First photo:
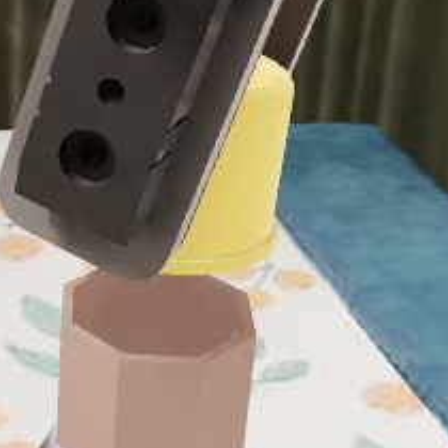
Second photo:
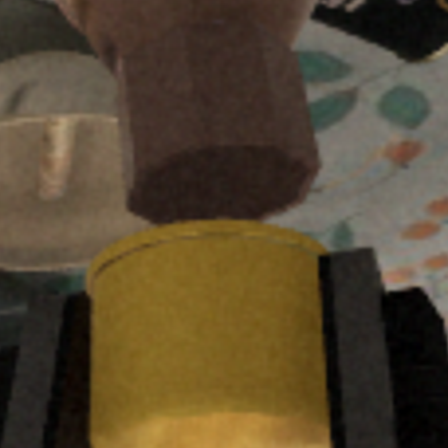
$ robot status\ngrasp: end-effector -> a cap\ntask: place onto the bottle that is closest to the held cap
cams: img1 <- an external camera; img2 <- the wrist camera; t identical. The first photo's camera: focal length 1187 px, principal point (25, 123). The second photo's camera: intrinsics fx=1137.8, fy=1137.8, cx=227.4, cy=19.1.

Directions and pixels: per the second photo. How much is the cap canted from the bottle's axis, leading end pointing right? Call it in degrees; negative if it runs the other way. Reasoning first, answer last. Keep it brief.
Leading end at (211, 275)
20 mm back along its center line: (216, 430)
If it were straight, that would be at (233, 429)
The difference has a component of 16.2 px left
At about 8.31 px/mm, that's 16.2 / 8.31 = 1.9 mm
Its tail end leans asin(1.9 / 20) = 5° that way, so its leading end points right
So: 5
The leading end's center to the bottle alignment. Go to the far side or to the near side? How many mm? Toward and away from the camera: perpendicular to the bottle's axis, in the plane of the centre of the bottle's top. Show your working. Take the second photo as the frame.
The second photo: leading end at (211, 275), bottle at (223, 189)
The first photo: leading end at (151, 221), bottle at (156, 308)
Let g be the gap along the axis, d the offset away from the second photo's camera, and s the offset to the right in the second photo
s ≈ -3.4 mm
In the second photo it looks 10.8 mm out along the axis: 0.88 g + 0.47 d + 0.01 s = 10.8
In the first photo it looks -1.5 mm across the axis (right is positive): -0.89 d - 0.45 s = -1.5
Solving: g = 10.5 mm, d = 3.4 mm
So: near side, 3.4 mm
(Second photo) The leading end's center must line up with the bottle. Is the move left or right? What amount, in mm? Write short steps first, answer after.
Leading end at (211, 275), bottle at (223, 189)
Gap along the axis ≈ 10.4 mm
Pushed straight on, it lands at (200, 204)
Its miss has a component of 25.0 px left
Scale that way ≈ 7.4 px/mm
Offset = 25.0 / 7.4 = 3.4 mm
So: right, 3.4 mm
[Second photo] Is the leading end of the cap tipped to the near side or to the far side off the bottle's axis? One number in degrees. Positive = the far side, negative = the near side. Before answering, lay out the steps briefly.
If it were straight, the cap would be seen about 66° from end-on
It's seen about 66° from end-on
Its tail end leans 66 - 66 = 0°
So: 0
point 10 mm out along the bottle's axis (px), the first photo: (161, 241)
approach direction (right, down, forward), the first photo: [-0.02, 0.92, 0.38]
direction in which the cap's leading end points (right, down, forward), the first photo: [-0.09, 0.95, 0.31]
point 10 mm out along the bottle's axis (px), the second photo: (234, 257)
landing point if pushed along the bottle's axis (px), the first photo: (146, 289)
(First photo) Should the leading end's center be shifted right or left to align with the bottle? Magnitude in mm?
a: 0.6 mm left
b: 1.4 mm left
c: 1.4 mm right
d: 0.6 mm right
c
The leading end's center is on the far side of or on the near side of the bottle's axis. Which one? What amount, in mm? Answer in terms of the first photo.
far side, 4.5 mm
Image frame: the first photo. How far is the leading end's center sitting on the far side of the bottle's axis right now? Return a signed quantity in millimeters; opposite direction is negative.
4.5
